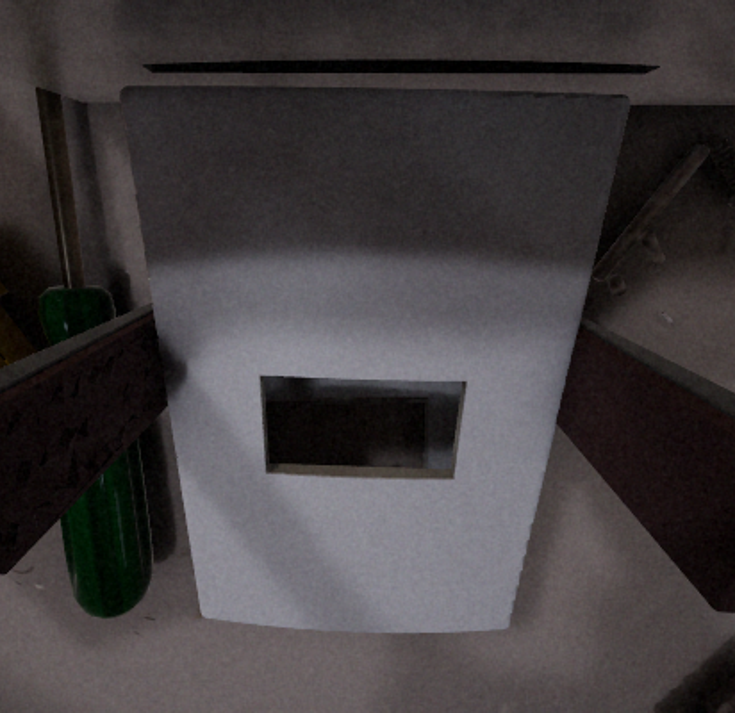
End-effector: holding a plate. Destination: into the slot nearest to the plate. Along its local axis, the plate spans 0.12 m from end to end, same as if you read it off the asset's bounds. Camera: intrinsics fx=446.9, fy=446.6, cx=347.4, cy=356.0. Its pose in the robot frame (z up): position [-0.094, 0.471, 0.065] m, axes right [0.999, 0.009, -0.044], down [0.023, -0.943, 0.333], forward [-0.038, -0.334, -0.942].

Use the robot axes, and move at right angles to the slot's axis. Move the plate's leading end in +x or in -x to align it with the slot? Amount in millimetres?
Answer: +x, 4 mm

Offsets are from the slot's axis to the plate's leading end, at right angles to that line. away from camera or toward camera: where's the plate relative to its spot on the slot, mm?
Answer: toward camera, 2 mm

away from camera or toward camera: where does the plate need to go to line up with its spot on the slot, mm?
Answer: away from camera, 2 mm

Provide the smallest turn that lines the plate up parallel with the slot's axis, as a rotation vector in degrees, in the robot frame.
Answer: [-3, 0, 1]

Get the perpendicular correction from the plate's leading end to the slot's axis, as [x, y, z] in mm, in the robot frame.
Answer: [3.8, 0.0, -2.3]

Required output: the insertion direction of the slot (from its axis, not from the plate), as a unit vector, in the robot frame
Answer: [0.00, 1.00, 0.00]

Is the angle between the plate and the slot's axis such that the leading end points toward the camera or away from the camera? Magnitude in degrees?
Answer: Toward, 3.4°

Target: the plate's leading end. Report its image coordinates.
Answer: [372, 90]

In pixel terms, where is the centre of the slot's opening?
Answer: [397, 66]

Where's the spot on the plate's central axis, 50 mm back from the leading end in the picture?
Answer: [362, 379]

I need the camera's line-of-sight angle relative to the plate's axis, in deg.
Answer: 82.1°

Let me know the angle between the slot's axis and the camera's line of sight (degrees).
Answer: 76.5°

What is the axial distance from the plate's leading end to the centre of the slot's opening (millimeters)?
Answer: 4 mm

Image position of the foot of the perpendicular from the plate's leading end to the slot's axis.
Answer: [396, 93]

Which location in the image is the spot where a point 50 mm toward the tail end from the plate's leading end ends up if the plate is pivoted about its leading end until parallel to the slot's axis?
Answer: [365, 386]

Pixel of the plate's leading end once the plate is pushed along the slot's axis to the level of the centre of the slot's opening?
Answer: [373, 62]

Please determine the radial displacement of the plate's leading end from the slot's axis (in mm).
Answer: 4 mm
